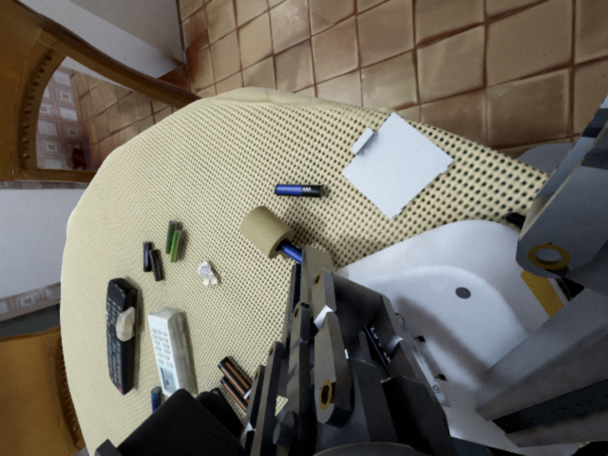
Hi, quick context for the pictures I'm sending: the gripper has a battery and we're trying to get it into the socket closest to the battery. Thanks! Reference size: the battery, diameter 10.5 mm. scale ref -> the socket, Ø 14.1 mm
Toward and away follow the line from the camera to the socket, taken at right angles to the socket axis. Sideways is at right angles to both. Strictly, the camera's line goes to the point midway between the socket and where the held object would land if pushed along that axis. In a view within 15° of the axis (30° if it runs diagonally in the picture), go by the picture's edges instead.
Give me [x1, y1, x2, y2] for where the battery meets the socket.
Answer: [240, 210, 340, 310]
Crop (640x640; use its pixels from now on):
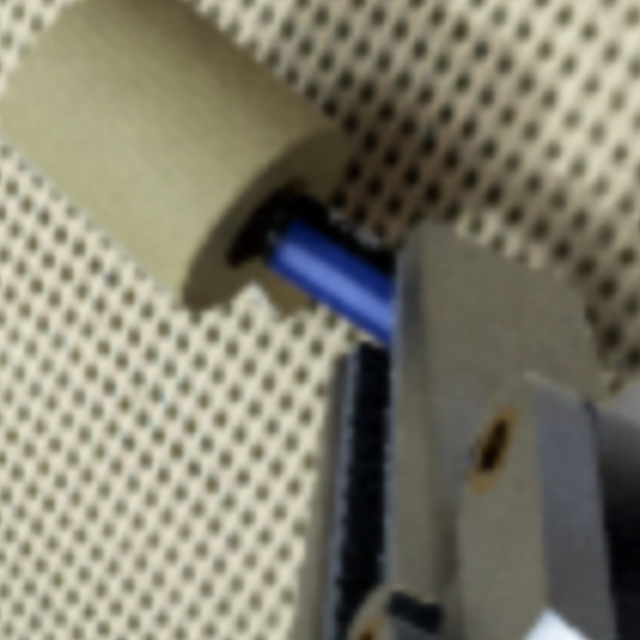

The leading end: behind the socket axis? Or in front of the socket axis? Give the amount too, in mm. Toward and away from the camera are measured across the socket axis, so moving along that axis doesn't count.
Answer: Can't tell exactly from this view: probably between 3.0 mm in front and 8.0 mm behind. I'd look again from closer, or from another side.

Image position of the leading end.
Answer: x=281, y=226

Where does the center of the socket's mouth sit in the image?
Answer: x=268, y=222

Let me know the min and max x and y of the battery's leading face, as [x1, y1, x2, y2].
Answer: [255, 189, 306, 262]

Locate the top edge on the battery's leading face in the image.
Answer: x=305, y=190

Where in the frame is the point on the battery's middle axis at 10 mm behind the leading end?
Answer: x=348, y=270

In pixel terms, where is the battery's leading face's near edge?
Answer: x=273, y=218

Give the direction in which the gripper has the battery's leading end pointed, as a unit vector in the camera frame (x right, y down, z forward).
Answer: [-0.83, -0.52, 0.20]

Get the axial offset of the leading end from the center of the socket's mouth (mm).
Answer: 1.6 mm

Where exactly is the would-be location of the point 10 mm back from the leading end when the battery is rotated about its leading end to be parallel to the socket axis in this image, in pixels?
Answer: x=341, y=278

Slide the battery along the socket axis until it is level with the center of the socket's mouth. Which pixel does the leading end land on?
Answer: x=272, y=218
